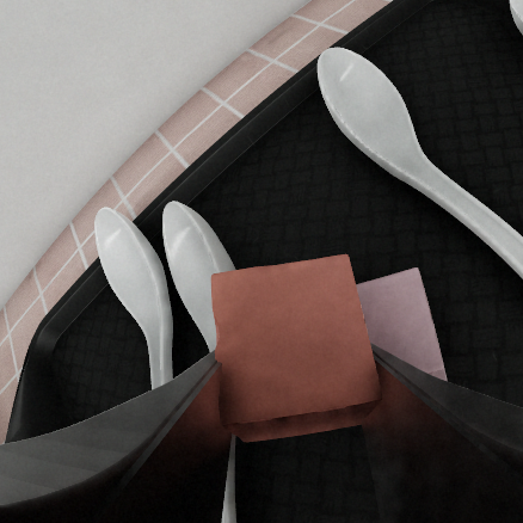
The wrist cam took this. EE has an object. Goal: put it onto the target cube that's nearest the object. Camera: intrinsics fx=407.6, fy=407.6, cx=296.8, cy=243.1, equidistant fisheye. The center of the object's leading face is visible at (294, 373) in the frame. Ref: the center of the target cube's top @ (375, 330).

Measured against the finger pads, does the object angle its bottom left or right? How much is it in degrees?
Right, 3.3°
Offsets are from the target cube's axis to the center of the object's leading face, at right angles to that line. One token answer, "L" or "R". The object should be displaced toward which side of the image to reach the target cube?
R
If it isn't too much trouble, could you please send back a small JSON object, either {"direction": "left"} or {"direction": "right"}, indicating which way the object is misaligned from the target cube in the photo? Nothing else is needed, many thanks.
{"direction": "left"}
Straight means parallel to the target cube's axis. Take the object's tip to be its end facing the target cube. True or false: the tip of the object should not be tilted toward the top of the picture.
False
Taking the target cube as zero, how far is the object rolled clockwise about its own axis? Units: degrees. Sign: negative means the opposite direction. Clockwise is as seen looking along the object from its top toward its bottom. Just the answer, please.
-2.4
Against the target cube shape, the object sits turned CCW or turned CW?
CCW
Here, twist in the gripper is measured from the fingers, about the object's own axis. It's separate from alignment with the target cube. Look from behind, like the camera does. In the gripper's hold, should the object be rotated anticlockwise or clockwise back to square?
It should be rotated clockwise by 7.1 degrees.
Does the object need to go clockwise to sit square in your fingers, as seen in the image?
Yes
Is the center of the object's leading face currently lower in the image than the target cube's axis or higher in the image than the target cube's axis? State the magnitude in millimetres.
Lower, 12.5 mm
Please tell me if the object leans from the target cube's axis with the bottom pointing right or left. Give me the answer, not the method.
Left
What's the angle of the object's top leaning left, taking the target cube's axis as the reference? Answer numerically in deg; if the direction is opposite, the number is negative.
-19.9
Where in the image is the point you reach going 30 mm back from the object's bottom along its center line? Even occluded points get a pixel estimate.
(289, 335)
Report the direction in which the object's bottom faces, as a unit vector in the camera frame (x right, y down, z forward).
[0.03, 0.56, 0.83]
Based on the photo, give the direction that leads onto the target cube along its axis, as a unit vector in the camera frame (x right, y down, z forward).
[0.37, 0.45, 0.81]
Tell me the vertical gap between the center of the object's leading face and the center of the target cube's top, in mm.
8.8 mm
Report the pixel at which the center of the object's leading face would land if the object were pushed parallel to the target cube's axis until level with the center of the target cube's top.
(305, 378)
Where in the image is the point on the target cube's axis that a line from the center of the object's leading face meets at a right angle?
(368, 322)
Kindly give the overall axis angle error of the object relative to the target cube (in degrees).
20.7°
